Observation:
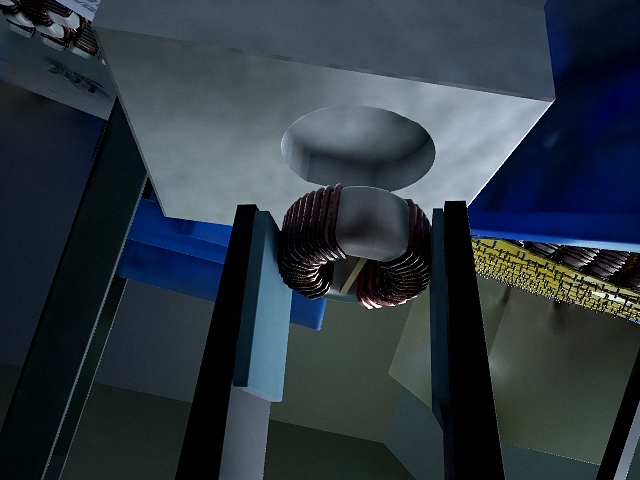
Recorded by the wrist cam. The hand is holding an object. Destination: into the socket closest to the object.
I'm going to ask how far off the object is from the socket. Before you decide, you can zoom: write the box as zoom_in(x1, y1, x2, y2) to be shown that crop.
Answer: zoom_in(210, 60, 470, 320)
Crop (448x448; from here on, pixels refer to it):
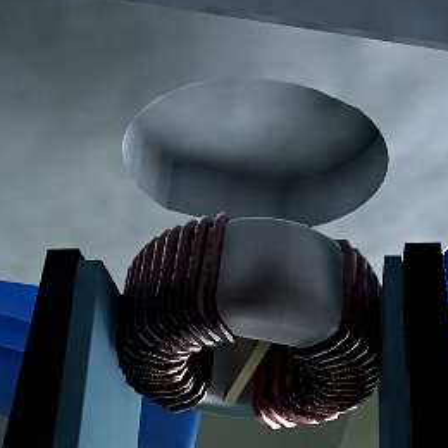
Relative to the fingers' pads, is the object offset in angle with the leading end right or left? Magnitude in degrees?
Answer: 0 degrees
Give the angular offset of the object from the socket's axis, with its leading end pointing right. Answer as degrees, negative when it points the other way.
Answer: 0
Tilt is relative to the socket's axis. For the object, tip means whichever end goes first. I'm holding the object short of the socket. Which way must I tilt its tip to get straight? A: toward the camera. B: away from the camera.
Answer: A
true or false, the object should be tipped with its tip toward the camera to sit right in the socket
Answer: true
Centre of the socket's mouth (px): [253, 165]
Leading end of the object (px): [252, 279]
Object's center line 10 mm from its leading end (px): [249, 338]
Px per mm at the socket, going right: 6.4
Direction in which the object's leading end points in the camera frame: [0.09, -0.85, 0.52]
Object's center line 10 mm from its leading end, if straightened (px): [248, 341]
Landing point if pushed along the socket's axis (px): [261, 164]
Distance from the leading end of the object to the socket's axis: 1 mm
